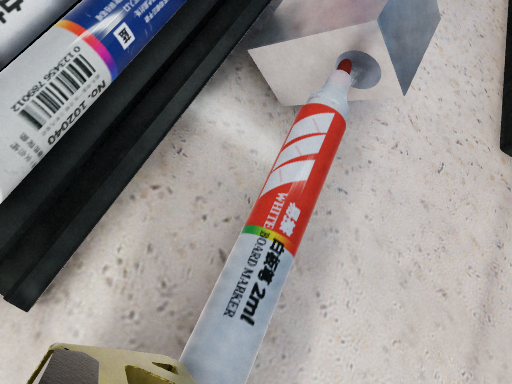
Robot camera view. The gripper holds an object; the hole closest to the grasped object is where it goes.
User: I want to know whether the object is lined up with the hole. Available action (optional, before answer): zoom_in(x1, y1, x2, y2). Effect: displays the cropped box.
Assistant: zoom_in(210, 0, 460, 250)
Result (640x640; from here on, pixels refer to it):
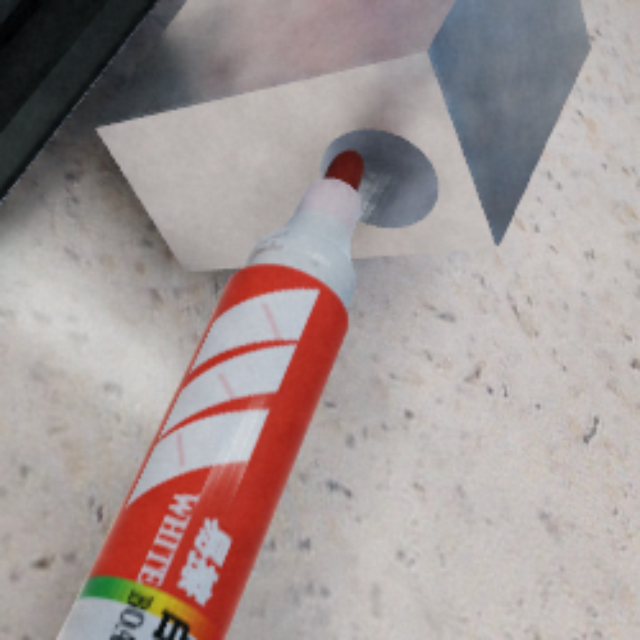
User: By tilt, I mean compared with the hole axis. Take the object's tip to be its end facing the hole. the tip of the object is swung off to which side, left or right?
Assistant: left
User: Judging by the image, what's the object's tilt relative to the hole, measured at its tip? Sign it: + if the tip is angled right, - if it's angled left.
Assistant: -5°
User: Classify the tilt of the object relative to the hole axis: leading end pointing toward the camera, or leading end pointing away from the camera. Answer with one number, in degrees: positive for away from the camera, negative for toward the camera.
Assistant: 0
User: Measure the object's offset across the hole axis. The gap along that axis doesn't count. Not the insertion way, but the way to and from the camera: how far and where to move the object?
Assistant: 3.5 mm farther from the camera
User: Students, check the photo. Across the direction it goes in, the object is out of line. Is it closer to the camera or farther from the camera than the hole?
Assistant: Closer
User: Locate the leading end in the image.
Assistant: [353, 154]
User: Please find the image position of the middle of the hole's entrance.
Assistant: [378, 180]
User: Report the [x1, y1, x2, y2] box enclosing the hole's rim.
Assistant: [321, 129, 438, 228]
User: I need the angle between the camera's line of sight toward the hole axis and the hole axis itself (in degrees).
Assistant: 45 degrees
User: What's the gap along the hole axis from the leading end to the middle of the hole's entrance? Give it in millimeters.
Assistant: 1.5 mm
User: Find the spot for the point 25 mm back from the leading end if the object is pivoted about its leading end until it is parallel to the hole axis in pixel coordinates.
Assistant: [273, 292]
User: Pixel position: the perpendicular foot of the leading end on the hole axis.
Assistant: [374, 188]
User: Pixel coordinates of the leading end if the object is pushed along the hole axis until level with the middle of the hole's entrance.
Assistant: [357, 146]
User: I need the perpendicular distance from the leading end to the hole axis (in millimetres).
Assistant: 5.7 mm
